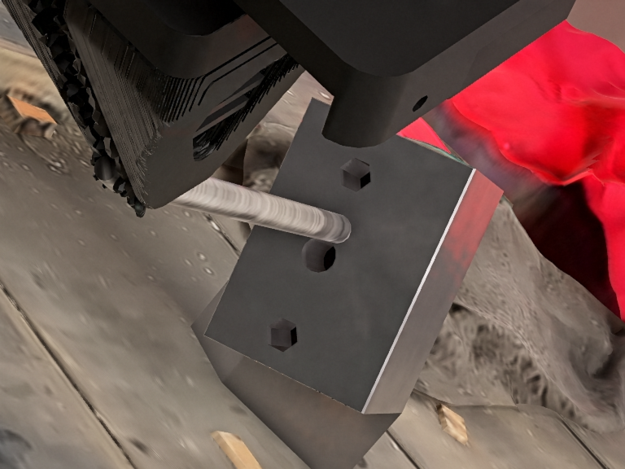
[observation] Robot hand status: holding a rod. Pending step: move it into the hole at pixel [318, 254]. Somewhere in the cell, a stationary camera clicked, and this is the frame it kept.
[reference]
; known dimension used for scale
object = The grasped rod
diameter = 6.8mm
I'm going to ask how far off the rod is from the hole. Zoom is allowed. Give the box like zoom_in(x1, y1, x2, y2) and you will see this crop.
zoom_in(250, 180, 410, 340)
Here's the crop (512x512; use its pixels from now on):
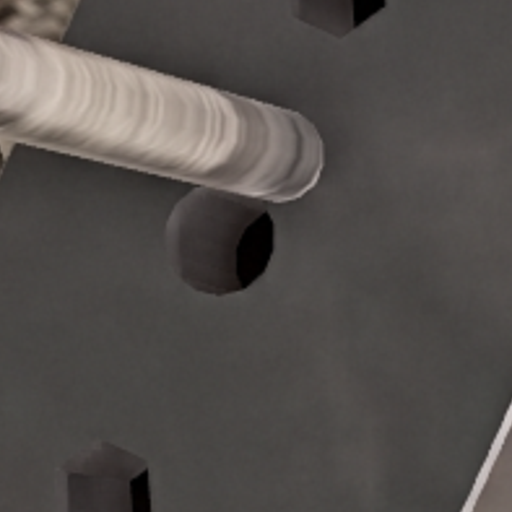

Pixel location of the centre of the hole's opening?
(219, 238)

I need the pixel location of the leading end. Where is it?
(278, 155)

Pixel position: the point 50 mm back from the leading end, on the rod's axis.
(56, 97)

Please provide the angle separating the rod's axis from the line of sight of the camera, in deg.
17°

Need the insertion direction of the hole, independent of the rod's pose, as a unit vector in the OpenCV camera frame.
[0.25, 0.09, 0.96]

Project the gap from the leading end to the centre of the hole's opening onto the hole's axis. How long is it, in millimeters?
2.1 mm

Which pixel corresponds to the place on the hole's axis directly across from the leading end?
(212, 236)

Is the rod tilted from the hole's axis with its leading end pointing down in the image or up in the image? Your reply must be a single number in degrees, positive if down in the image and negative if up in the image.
-1

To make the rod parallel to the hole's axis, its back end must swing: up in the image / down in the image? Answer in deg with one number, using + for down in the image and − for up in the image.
-1

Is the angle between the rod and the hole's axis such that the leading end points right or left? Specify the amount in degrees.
Right, 3°

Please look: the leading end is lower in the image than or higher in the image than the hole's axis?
Higher

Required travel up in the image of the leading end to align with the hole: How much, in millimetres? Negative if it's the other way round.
-5.7

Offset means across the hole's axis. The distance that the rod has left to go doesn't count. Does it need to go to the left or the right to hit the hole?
left

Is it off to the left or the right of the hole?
right
